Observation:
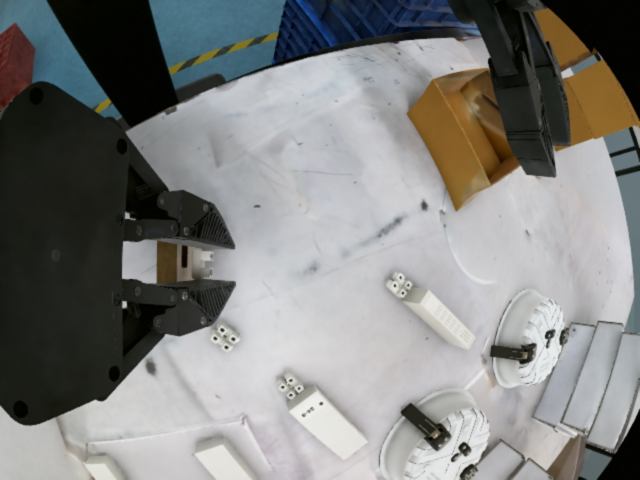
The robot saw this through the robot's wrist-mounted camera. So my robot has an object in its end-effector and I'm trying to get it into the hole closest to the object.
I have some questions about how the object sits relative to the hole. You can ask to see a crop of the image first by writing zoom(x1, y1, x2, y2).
zoom(140, 210, 250, 320)
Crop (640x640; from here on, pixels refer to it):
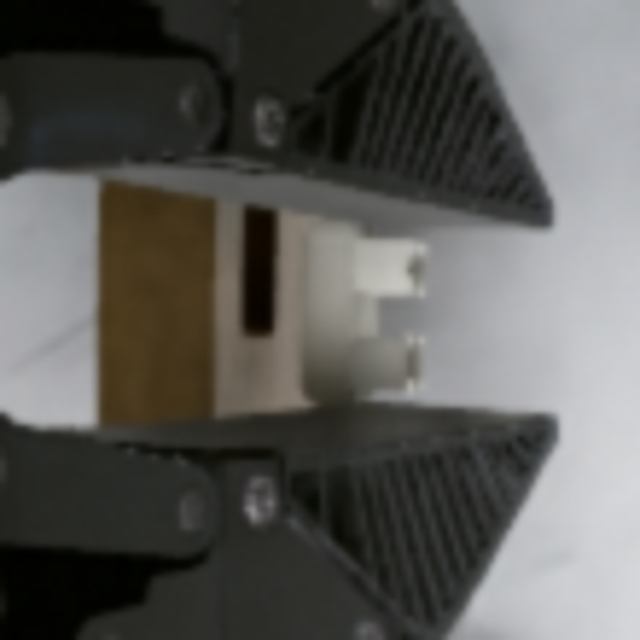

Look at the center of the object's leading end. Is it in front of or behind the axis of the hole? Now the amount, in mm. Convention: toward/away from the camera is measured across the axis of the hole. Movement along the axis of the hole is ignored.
Hard to tell from this view: somewhere between 4 mm in front and 10 mm behind. A closer look or another angle would help.

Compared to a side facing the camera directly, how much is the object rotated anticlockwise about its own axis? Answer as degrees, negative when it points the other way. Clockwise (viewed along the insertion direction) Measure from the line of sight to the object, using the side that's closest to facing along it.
0

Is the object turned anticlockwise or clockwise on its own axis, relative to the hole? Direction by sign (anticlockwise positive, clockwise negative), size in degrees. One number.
-1

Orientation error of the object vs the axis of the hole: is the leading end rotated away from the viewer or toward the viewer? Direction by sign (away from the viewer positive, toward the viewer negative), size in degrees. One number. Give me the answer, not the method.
0

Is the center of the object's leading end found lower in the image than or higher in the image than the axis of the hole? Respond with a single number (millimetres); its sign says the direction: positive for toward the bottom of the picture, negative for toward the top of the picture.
9

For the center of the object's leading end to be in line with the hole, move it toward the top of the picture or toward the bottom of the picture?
Up

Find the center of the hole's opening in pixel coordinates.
(260, 236)

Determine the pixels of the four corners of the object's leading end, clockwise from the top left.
(300, 219), (325, 228), (321, 398), (296, 403)

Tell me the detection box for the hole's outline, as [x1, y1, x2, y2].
[240, 126, 280, 339]

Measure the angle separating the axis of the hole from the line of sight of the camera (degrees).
77

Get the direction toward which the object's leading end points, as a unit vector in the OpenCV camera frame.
[-0.97, -0.03, -0.25]

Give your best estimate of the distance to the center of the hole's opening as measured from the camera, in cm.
20.9 cm

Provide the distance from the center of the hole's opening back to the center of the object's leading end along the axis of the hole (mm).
6

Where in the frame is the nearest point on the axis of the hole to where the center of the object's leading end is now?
(307, 237)

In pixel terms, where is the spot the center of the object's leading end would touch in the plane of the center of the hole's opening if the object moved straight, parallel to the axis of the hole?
(264, 311)
